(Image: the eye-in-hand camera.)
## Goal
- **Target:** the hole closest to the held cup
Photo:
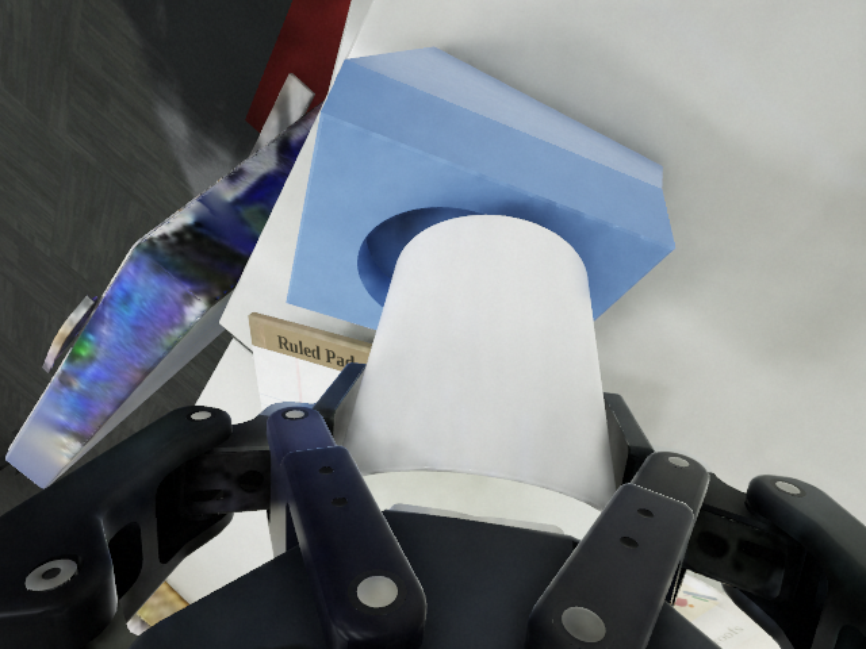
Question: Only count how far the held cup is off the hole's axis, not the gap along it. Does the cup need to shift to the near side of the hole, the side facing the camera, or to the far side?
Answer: far
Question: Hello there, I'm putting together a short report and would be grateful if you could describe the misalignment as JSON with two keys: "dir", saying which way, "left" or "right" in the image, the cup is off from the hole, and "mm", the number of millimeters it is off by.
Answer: {"dir": "right", "mm": 15}
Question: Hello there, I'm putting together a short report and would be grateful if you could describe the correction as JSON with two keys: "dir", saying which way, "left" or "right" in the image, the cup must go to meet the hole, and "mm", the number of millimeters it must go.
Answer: {"dir": "left", "mm": 15}
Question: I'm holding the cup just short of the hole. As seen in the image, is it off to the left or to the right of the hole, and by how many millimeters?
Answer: To the right, 15 mm
